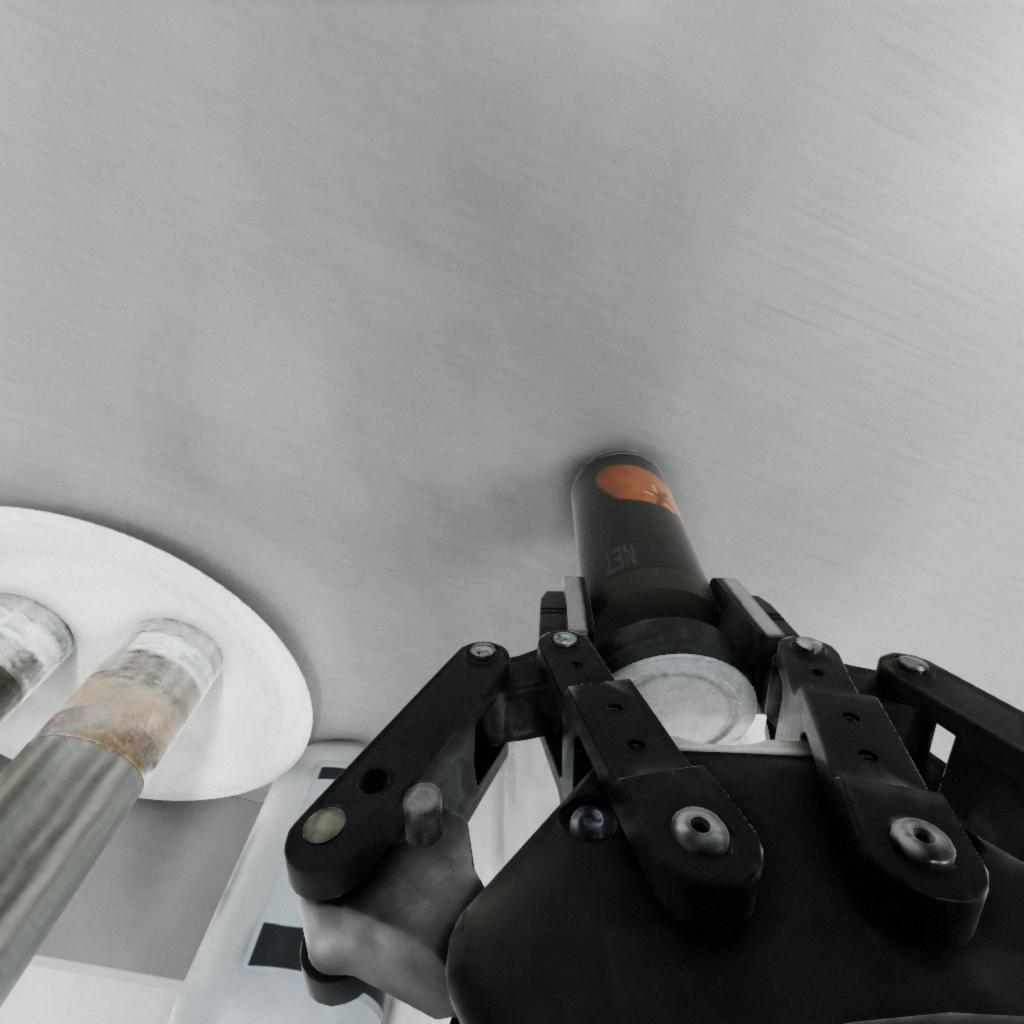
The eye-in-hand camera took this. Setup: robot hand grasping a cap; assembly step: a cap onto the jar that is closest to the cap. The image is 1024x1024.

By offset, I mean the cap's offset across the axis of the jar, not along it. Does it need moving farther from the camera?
Yes.
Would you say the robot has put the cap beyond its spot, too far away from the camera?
No
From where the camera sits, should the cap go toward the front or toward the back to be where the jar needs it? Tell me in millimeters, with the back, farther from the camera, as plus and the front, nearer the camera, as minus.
+3.4 mm
